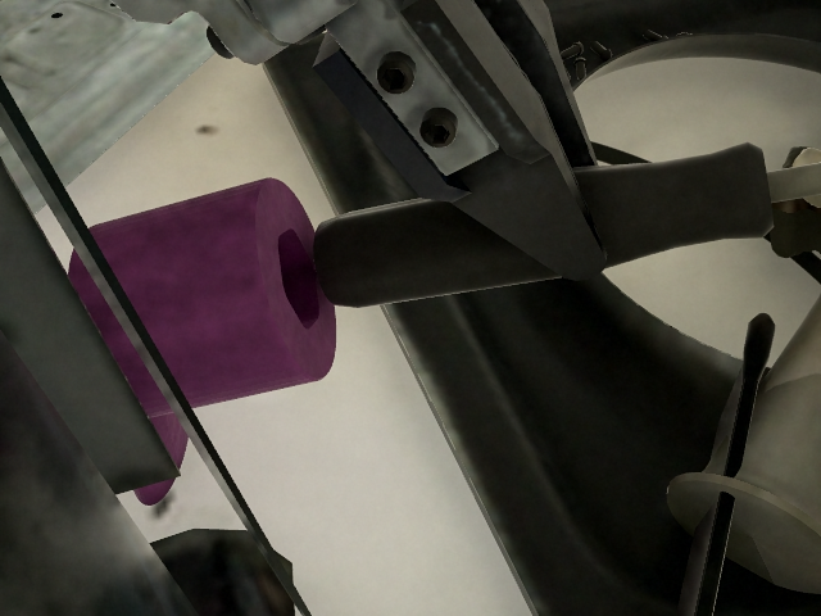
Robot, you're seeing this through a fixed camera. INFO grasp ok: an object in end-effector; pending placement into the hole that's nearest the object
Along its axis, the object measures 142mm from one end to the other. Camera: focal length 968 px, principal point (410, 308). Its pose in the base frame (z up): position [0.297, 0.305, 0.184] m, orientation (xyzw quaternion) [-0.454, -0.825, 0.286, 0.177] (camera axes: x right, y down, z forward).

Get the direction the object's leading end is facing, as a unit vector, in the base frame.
[0.40, -0.84, -0.37]
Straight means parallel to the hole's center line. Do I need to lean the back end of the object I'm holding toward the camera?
No.
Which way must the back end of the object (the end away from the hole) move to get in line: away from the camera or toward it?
Away from the camera
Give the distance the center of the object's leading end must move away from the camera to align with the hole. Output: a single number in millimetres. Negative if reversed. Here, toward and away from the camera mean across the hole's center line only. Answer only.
-9
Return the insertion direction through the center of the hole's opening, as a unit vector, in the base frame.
[0.52, -0.78, -0.34]
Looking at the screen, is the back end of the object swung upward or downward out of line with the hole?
downward
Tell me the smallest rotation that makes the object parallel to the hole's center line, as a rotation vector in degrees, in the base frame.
[-1, -3, 7]
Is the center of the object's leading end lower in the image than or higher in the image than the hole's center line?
Higher
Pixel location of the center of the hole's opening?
(299, 278)
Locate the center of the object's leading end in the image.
(325, 264)
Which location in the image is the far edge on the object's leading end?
(341, 261)
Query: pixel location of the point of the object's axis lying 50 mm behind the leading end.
(585, 219)
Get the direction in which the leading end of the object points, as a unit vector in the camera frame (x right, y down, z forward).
[-0.93, 0.14, 0.33]
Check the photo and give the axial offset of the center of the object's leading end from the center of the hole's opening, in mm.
3 mm
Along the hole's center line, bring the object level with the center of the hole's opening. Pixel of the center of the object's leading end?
(311, 268)
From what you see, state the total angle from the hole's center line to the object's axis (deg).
8°
